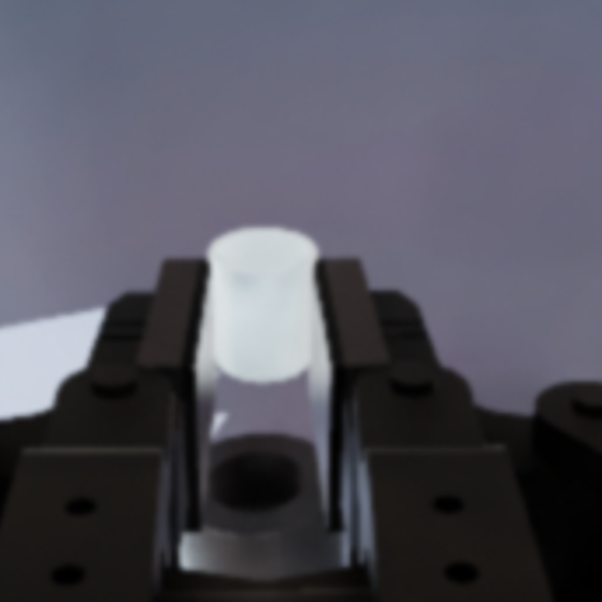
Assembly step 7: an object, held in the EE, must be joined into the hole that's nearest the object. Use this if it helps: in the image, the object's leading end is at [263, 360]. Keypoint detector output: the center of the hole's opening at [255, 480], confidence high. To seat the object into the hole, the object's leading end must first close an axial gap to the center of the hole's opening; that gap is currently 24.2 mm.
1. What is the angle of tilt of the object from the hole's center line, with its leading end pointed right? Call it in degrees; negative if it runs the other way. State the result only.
-4
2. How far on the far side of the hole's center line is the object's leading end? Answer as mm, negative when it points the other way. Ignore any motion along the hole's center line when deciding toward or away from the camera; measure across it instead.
-3.7
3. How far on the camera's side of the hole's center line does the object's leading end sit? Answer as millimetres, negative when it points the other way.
3.7
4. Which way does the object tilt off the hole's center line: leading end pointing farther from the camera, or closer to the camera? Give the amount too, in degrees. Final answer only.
1° closer
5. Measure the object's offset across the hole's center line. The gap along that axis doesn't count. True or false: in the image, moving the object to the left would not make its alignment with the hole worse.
True
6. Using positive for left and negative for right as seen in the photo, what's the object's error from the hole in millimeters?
-2.7 mm
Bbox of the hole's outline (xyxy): [206, 451, 304, 511]
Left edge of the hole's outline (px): [206, 484]
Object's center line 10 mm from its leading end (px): [263, 297]
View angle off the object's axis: 60°
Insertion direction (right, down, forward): [0.06, 0.92, 0.39]
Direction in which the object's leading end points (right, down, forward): [0.00, 0.93, 0.37]
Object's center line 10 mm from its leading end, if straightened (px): [258, 298]
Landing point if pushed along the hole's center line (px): [274, 493]
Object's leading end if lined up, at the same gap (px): [243, 348]
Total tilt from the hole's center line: 4°
